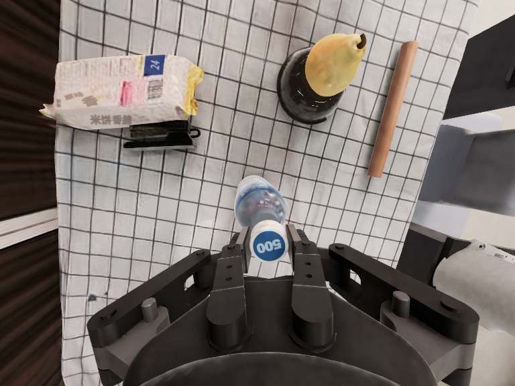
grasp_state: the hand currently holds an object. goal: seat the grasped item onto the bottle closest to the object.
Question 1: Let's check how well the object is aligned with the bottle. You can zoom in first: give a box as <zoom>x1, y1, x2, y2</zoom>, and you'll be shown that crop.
<zoom>220, 200, 320, 300</zoom>
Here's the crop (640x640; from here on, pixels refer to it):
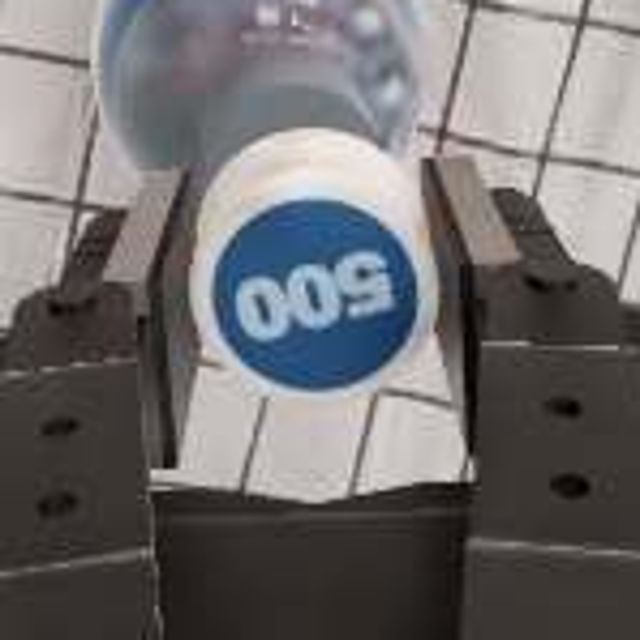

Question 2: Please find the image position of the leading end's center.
(312, 239)

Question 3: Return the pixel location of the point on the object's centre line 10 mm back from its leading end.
(313, 271)

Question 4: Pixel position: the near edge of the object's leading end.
(275, 133)

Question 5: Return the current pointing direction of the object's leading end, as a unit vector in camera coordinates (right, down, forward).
[0.05, -0.16, 0.99]

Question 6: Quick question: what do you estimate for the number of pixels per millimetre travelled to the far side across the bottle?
6.4

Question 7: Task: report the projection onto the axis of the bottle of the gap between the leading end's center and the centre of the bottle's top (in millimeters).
14.4 mm

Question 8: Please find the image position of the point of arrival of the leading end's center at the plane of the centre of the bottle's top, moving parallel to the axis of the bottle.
(298, 198)

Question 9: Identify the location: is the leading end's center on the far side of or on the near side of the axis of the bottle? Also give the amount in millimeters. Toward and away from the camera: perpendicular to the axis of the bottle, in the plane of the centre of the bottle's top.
far side, 4.8 mm

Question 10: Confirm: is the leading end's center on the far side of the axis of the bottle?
yes

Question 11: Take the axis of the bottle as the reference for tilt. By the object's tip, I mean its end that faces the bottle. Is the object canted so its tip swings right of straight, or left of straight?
Right

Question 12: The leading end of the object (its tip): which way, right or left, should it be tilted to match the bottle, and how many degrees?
Left, 6°
